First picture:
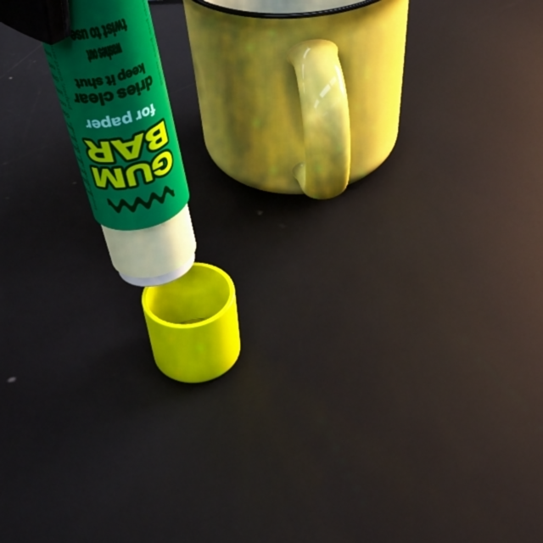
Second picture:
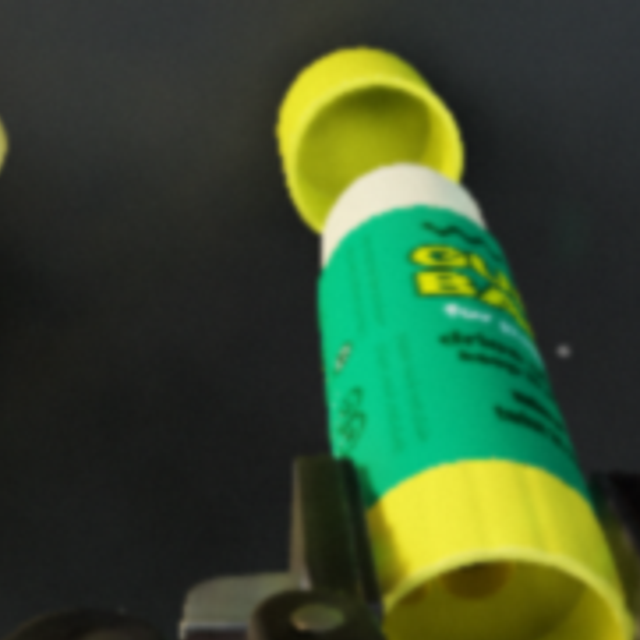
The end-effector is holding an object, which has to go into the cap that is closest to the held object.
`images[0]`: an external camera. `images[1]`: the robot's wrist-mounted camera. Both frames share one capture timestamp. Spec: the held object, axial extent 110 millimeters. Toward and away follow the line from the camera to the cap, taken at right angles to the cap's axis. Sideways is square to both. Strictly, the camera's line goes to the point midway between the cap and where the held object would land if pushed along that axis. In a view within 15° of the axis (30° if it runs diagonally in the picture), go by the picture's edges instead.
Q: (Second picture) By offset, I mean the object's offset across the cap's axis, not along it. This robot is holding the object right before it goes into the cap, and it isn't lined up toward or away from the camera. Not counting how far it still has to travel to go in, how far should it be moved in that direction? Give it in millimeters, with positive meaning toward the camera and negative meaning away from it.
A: +9 mm

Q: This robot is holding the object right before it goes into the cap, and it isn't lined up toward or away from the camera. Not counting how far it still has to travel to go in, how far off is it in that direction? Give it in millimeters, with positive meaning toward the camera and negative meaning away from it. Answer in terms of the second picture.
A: -9 mm

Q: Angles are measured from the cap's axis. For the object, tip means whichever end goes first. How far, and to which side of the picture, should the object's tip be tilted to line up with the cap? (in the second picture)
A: 5° to the left

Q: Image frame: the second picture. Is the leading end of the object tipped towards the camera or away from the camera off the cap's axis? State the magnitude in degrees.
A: 5 degrees towards

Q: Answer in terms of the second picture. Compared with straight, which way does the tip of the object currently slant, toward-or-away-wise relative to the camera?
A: Toward the camera
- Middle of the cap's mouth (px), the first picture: (188, 293)
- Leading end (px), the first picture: (157, 263)
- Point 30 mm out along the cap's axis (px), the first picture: (176, 223)
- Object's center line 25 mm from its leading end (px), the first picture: (140, 198)
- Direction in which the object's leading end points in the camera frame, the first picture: [0.13, 0.79, 0.60]
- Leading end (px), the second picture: (400, 232)
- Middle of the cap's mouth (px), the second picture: (374, 165)
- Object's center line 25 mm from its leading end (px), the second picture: (414, 298)
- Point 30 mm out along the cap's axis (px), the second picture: (397, 214)
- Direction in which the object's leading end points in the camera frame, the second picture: [0.01, -0.53, 0.85]
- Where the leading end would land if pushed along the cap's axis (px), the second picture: (391, 212)
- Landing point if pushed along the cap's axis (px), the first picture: (162, 290)
